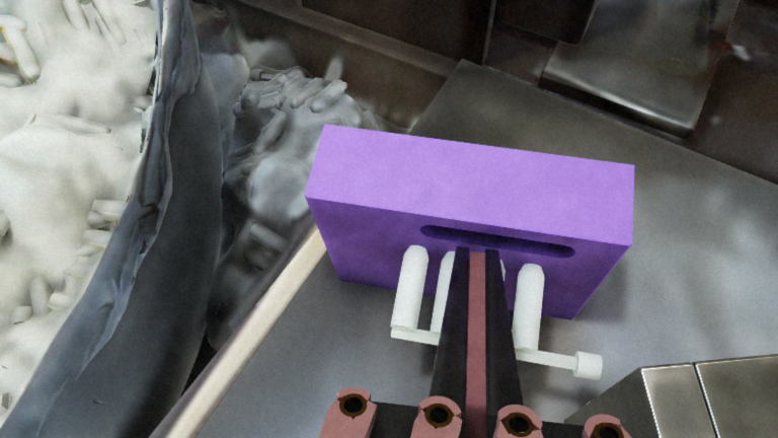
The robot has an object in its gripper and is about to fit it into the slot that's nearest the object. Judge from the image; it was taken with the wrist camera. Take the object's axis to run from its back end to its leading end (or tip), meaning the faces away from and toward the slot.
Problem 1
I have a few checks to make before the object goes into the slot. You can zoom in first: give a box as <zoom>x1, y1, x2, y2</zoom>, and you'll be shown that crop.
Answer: <zoom>340, 138, 640, 438</zoom>
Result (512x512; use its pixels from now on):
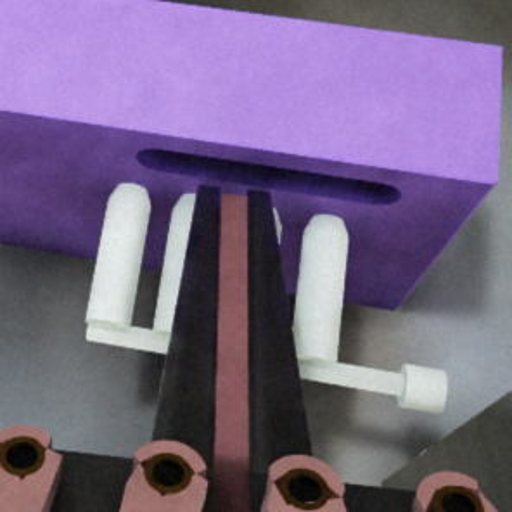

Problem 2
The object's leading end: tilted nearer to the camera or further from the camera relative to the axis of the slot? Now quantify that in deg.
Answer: Nearer, 3°

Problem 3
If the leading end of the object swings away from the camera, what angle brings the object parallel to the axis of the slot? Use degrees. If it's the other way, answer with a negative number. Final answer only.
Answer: +3

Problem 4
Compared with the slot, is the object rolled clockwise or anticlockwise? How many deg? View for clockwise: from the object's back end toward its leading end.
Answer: Clockwise, 1°

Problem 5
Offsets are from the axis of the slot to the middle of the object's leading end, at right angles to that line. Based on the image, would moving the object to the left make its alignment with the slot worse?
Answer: Yes

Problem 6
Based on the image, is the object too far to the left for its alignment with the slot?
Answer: Yes

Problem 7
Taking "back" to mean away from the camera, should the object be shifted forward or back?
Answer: forward
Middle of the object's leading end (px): [228, 203]
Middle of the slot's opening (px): [266, 177]
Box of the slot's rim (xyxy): [135, 149, 401, 204]

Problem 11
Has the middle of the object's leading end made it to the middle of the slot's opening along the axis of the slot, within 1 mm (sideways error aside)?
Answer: Yes
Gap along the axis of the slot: 0.6 mm
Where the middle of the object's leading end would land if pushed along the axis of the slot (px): [229, 201]
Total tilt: 3°
